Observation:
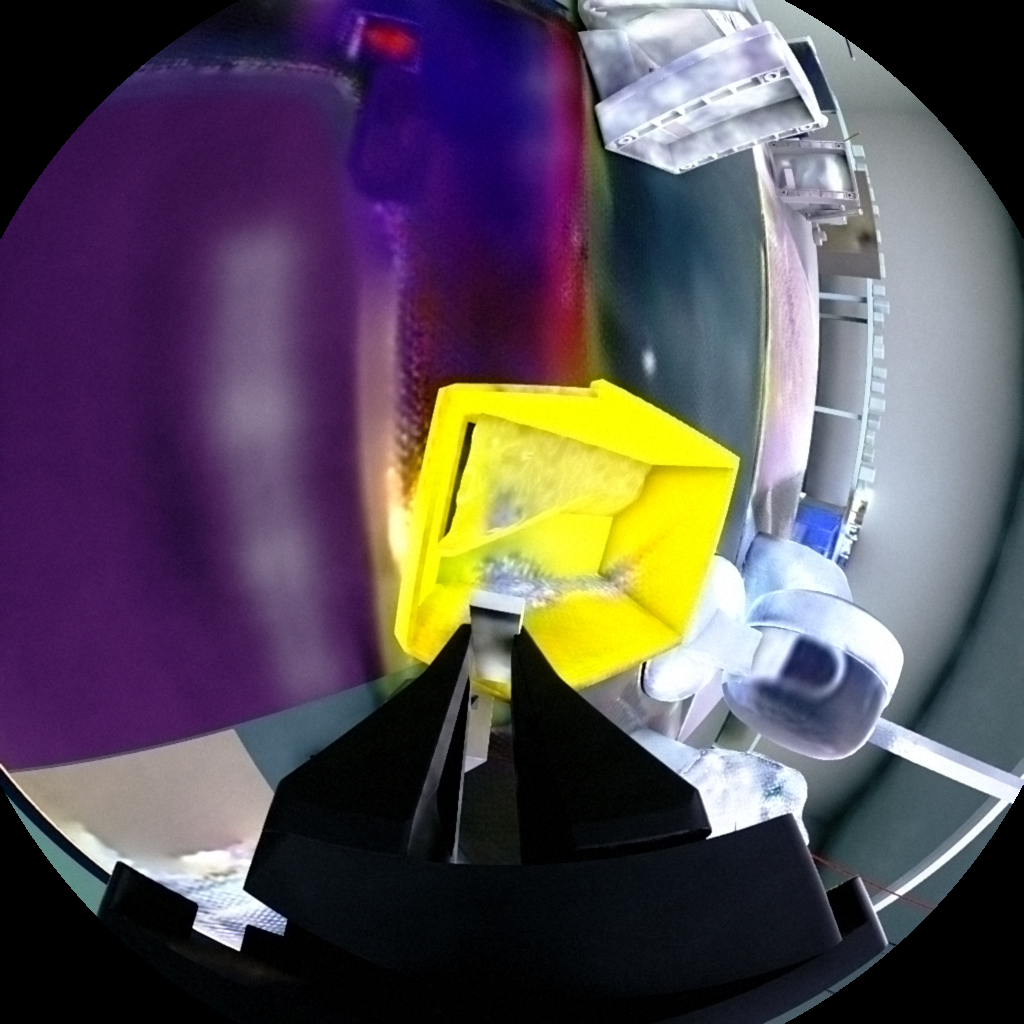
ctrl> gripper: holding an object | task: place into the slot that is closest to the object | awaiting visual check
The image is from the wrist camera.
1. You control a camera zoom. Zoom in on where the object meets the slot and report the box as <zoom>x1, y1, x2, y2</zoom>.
<zoom>370, 590, 590, 810</zoom>
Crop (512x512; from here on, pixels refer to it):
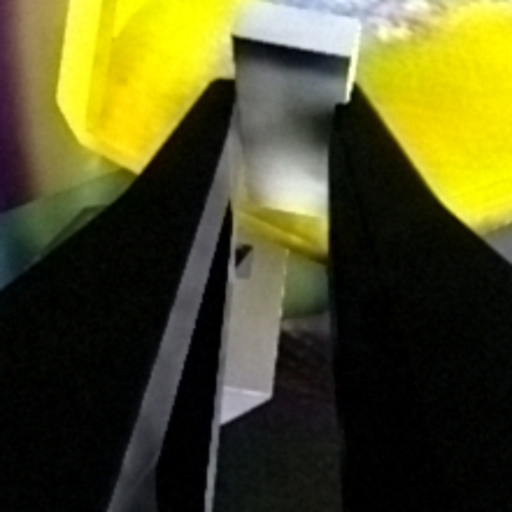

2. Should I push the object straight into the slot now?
No. Swing the object's tail end 15° to the right and 3° toward the top of the picture, pivoting on its leading end. Turn it 5° anticlockwise, as seen from its tail end. Shift the object 6.9 mm to the left and 1.7 mm toward the bottom of the picture. Then guide it straight in.

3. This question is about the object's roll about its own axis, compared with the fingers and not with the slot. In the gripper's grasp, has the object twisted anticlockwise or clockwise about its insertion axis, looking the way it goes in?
Clockwise

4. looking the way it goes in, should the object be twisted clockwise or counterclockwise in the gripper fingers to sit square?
counterclockwise

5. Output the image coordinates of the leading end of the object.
(290, 198)

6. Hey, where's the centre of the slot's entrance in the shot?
(210, 254)

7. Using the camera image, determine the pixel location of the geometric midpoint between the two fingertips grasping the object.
(284, 115)

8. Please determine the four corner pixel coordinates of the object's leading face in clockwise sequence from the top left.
(252, 176), (334, 192), (329, 219), (246, 203)

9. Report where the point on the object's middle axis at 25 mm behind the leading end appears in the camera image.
(292, 137)

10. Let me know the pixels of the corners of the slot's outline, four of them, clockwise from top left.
(171, 227), (254, 245), (249, 280), (164, 262)

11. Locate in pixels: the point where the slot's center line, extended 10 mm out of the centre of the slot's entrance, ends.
(222, 237)

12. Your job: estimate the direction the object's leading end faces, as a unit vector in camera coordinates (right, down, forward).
[-0.05, 0.67, 0.74]

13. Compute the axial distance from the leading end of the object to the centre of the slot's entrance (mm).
28.0 mm

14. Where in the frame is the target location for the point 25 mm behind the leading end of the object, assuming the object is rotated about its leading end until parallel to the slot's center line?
(342, 132)

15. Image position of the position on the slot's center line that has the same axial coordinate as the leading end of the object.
(246, 202)

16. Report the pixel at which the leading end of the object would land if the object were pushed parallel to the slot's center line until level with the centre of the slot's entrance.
(248, 250)
